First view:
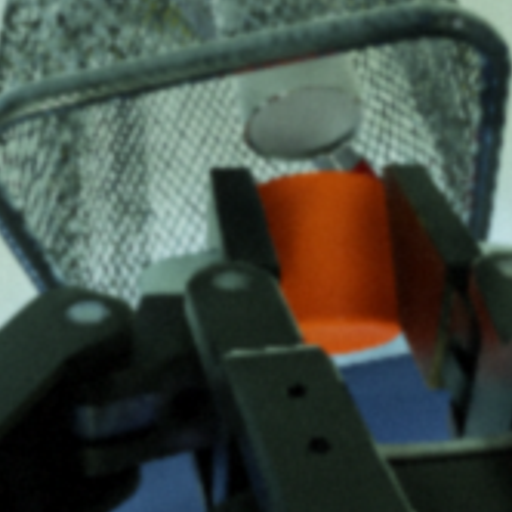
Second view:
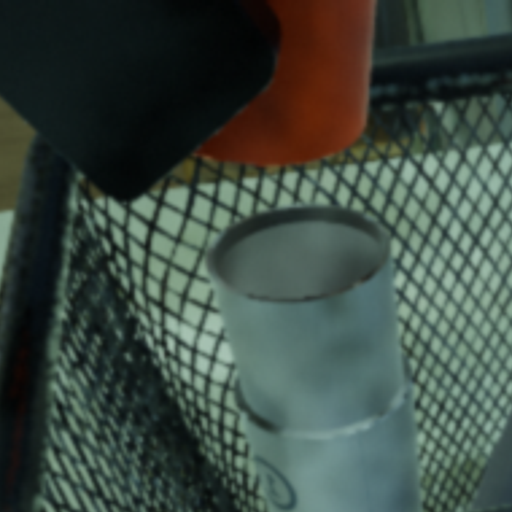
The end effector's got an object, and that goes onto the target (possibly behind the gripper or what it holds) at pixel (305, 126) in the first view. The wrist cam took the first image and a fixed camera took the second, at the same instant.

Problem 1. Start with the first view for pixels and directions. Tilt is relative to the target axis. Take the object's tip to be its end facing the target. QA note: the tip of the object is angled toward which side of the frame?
Right
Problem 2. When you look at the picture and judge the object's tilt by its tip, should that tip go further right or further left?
The tip should go further left.
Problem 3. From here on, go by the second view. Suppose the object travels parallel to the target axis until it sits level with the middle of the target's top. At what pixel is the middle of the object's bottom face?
[275, 261]
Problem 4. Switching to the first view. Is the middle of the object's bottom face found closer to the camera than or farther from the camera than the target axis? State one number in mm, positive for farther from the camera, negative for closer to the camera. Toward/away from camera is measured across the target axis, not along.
-3.3
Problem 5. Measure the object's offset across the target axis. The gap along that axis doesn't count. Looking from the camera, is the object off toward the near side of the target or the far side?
Near side
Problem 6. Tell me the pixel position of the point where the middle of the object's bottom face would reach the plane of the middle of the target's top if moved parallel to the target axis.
[293, 118]
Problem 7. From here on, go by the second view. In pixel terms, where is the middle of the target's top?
[298, 248]
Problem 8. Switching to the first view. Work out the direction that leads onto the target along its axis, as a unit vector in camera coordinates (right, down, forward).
[-0.07, -0.85, 0.51]
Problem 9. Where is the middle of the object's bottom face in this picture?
[310, 200]
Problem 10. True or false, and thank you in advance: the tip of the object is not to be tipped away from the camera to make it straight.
False
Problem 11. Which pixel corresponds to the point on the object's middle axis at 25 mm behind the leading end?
[324, 340]
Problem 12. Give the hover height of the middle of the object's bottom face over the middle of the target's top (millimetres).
17.9 mm
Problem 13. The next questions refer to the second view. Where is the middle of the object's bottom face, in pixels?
[238, 95]
